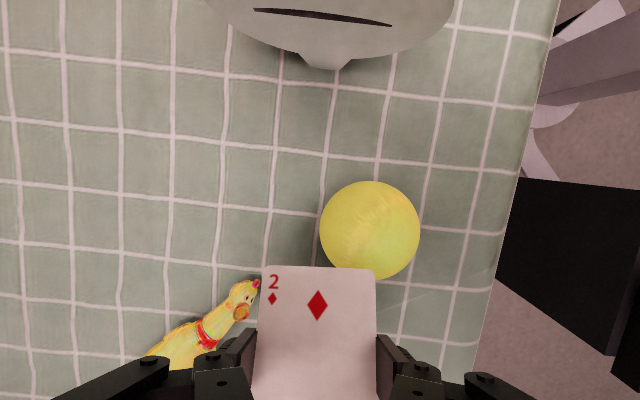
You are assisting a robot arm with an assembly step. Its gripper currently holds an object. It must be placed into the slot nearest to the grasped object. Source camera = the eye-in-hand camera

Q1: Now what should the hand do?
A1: Swing the object's tail end 3° to the left and 29° further from the camera, pivoting on its leading end. Move the object 11.0 mm to the left and 1.5 mm nearer to the camera. Then push it straight in.
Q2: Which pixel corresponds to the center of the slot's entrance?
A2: (323, 15)
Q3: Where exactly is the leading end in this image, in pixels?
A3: (319, 267)
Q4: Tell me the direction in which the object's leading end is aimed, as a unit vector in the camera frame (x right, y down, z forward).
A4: [0.04, -0.94, 0.34]
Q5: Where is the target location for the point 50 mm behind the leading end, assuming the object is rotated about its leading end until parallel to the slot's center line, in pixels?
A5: (308, 354)
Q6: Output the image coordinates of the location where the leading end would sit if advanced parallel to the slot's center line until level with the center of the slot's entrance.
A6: (347, 20)
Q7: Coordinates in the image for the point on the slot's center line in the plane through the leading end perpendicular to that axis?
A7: (297, 265)
